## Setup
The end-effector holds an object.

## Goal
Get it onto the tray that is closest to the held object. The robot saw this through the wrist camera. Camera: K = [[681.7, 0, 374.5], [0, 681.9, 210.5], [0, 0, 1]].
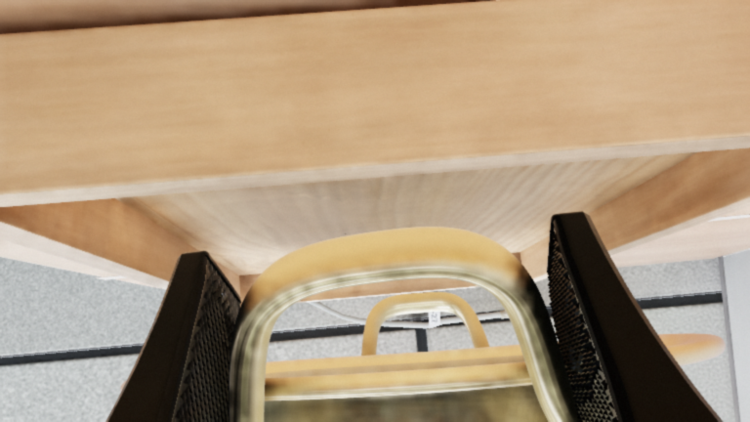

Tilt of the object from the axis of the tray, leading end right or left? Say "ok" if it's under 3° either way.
ok
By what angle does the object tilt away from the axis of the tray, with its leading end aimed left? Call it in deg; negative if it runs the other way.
-0.6
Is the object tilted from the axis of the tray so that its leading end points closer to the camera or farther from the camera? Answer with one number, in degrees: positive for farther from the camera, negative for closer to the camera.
-0.7
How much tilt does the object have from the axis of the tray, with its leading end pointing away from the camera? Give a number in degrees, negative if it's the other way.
-0.7
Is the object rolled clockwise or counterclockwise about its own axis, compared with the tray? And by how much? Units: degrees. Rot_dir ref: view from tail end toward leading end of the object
6.9° counterclockwise
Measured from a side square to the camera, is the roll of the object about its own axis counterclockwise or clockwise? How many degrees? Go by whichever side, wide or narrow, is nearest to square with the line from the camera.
2.0° counterclockwise
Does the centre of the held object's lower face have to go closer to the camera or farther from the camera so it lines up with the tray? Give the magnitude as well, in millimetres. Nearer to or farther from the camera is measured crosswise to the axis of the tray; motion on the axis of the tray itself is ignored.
Can't tell exactly from this view: somewhere between 3.0 mm farther and 16.0 mm farther. I'd look again from closer, or from another side.
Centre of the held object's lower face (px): (408, 275)
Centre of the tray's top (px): (401, 266)
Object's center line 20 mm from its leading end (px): (413, 340)
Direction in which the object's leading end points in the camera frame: [-0.08, -0.98, 0.18]
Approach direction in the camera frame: [-0.09, -0.98, 0.19]
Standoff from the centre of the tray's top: 4.1 mm
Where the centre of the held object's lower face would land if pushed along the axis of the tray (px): (406, 262)
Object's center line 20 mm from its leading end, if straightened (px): (414, 340)
